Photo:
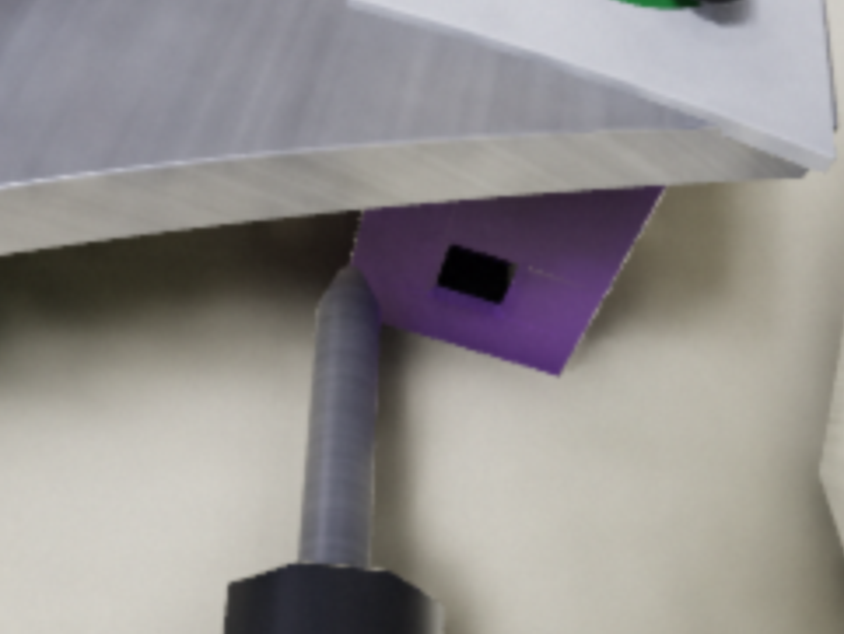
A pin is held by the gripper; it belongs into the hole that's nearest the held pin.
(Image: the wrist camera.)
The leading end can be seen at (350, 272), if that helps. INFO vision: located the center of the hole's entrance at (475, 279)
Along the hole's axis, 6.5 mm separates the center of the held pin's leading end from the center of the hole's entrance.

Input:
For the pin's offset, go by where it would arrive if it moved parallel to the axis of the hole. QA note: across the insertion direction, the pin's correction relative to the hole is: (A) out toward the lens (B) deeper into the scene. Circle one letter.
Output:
B
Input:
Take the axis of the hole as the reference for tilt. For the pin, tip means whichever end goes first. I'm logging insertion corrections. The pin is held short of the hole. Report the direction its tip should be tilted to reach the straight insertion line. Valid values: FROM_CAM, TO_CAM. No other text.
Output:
TO_CAM
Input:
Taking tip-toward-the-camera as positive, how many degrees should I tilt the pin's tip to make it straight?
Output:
2.1 degrees
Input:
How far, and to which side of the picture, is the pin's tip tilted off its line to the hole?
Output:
11.4° to the left
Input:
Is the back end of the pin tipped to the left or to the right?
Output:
right
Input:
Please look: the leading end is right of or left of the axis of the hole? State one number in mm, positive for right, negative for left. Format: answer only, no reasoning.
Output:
-10
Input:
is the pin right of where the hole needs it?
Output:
no
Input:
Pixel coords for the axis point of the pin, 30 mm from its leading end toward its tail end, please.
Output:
(330, 617)
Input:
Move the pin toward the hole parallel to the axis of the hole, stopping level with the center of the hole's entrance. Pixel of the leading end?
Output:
(369, 215)
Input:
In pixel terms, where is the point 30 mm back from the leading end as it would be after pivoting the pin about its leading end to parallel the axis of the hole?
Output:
(241, 607)
